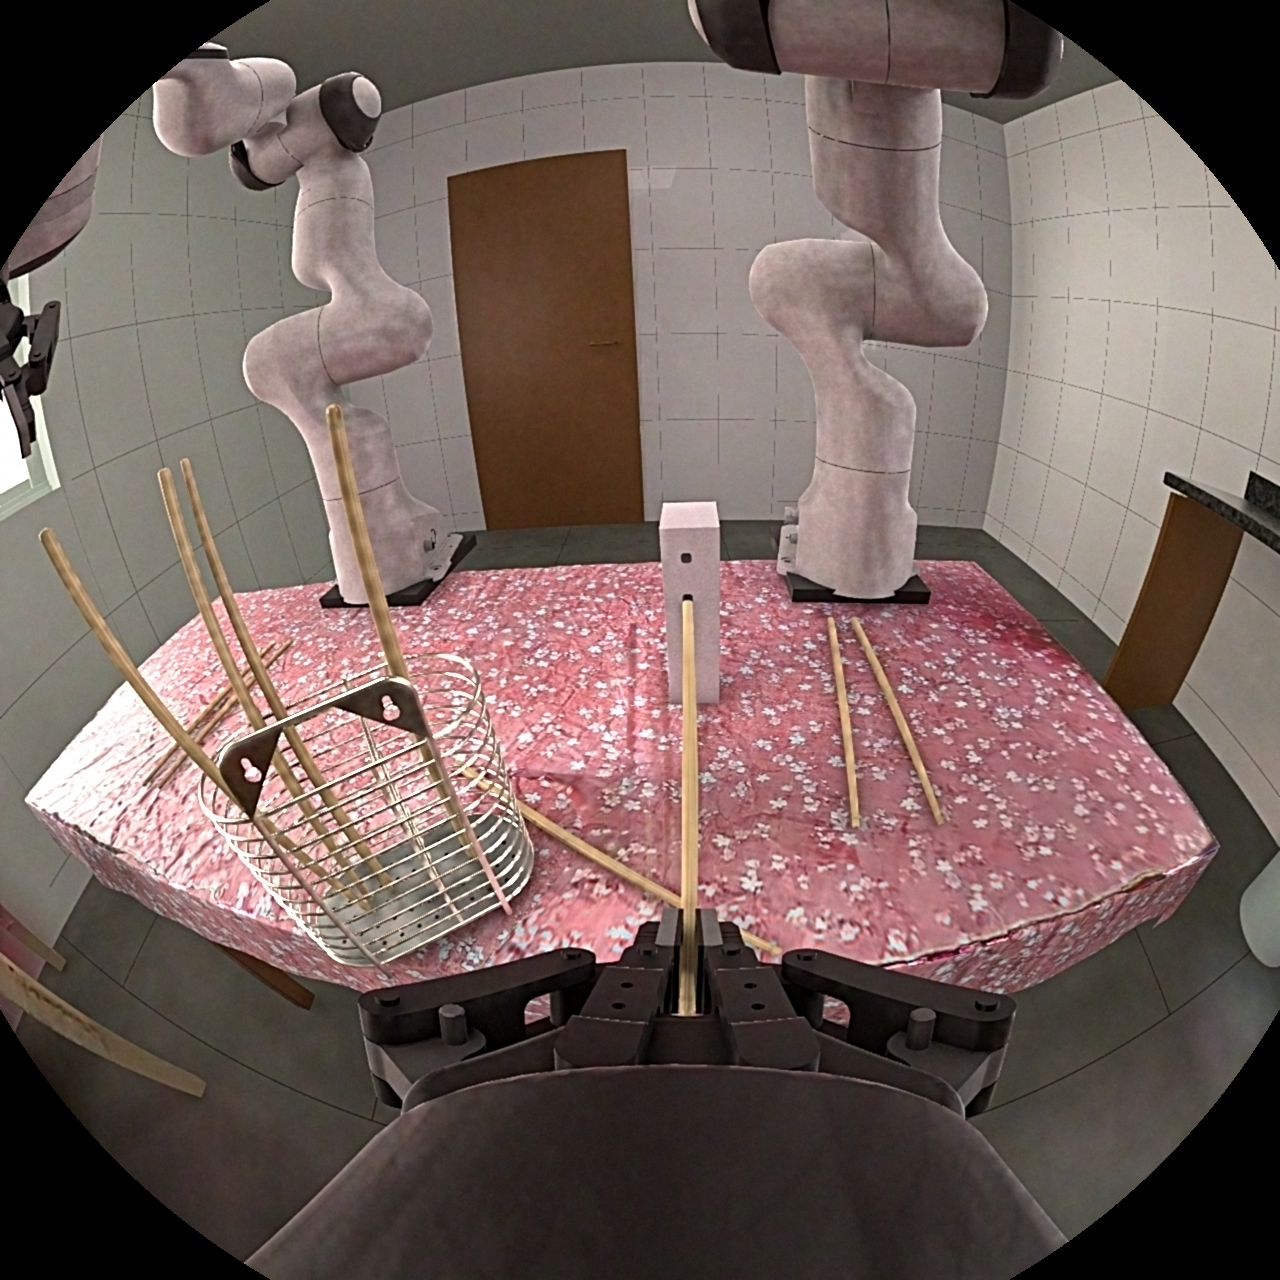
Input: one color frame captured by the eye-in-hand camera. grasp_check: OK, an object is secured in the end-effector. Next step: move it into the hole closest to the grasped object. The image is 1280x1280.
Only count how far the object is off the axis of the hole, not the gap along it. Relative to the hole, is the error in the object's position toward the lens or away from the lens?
Toward the lens

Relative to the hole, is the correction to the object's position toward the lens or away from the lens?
Away from the lens

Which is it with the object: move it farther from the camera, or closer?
Move it farther from the camera, 4.3 mm.
